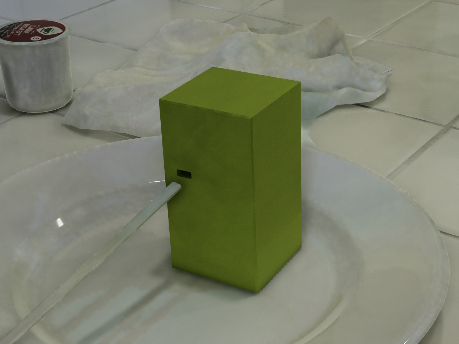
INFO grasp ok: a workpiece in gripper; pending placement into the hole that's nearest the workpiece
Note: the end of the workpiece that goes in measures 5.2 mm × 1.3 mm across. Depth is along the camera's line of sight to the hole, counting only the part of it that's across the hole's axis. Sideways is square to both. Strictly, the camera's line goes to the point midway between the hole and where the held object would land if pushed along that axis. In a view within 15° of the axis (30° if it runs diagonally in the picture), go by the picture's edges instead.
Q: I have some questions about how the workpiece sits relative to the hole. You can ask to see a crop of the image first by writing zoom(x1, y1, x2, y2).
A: zoom(130, 140, 230, 240)
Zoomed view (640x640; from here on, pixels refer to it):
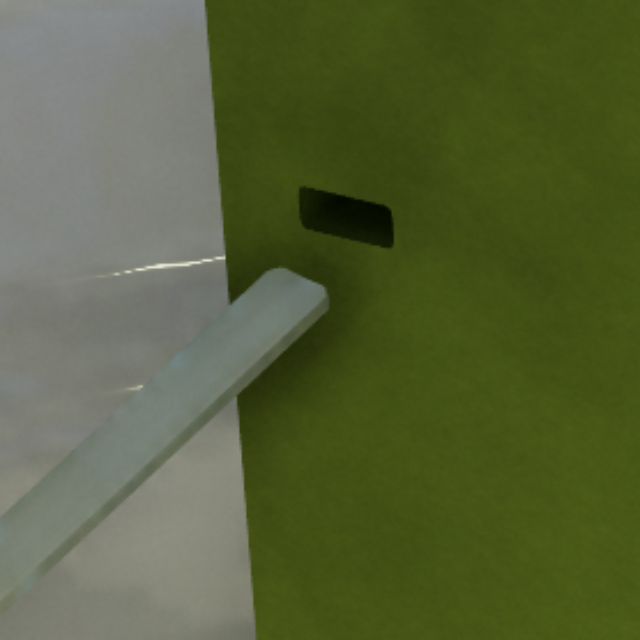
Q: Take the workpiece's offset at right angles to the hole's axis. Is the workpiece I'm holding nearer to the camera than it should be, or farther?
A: It's farther than it should be.
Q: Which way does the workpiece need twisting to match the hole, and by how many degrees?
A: Counterclockwise, 6°
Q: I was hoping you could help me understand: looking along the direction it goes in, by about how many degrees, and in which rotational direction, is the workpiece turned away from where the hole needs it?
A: 6° clockwise
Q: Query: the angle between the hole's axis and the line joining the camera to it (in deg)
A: 43 degrees
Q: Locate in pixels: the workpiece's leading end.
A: [304, 284]
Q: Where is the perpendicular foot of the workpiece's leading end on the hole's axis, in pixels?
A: [309, 244]
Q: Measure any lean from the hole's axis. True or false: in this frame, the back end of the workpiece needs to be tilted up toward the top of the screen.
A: True
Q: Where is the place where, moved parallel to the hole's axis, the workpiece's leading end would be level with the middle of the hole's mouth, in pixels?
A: [340, 257]
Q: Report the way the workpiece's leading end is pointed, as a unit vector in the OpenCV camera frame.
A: [0.61, -0.57, 0.55]
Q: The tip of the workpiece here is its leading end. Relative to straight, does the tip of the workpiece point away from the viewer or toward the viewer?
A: toward
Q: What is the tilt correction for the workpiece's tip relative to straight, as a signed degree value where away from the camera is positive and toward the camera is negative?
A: +16°
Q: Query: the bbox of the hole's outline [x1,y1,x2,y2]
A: [297, 184, 394, 250]
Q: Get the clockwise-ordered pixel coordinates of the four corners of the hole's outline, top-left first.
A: [297, 184], [391, 207], [394, 250], [300, 227]
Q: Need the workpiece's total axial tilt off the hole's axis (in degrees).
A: 16 degrees
